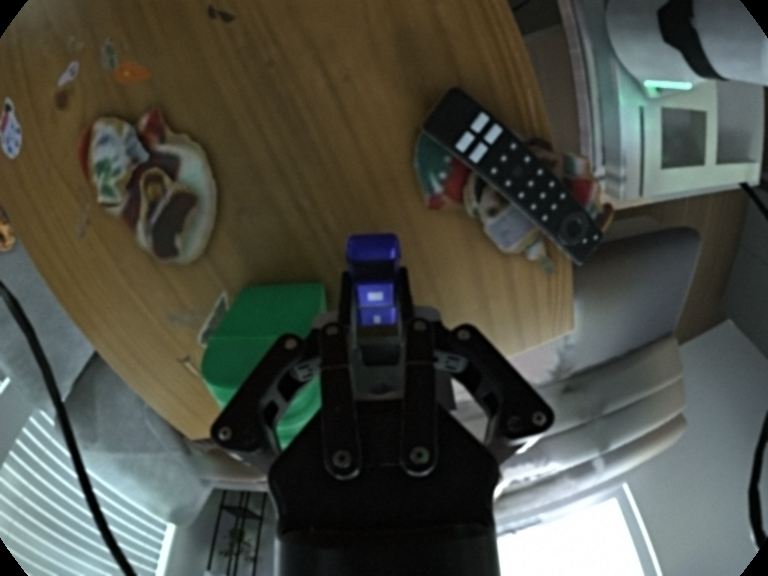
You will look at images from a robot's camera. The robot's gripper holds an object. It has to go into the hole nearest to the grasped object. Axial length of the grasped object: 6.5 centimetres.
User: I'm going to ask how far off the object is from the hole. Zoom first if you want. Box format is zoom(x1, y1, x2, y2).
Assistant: zoom(260, 210, 450, 400)
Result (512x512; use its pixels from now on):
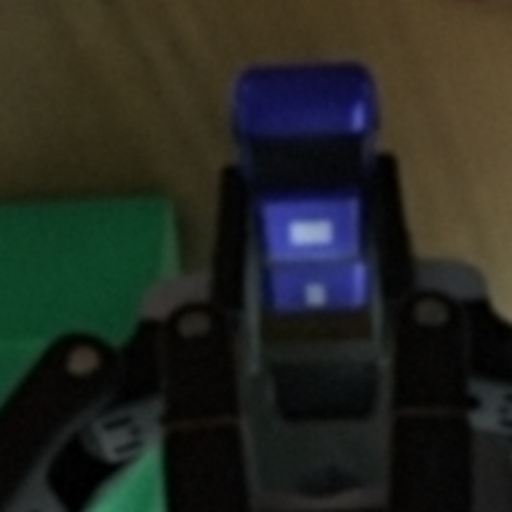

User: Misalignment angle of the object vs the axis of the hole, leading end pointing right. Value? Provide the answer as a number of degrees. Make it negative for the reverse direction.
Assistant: 1.4

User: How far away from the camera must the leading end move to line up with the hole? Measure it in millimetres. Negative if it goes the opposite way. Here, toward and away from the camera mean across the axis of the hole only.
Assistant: -2.4

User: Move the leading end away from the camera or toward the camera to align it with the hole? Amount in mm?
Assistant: 2.4 mm toward

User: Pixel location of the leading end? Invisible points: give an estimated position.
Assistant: (316, 300)

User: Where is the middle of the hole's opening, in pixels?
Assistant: (325, 390)

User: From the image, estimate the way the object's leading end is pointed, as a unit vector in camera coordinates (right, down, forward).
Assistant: [0.02, 0.70, 0.71]

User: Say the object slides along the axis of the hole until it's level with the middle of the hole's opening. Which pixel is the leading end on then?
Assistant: (318, 383)

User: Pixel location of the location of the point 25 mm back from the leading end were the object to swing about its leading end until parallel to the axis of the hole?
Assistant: (314, 225)
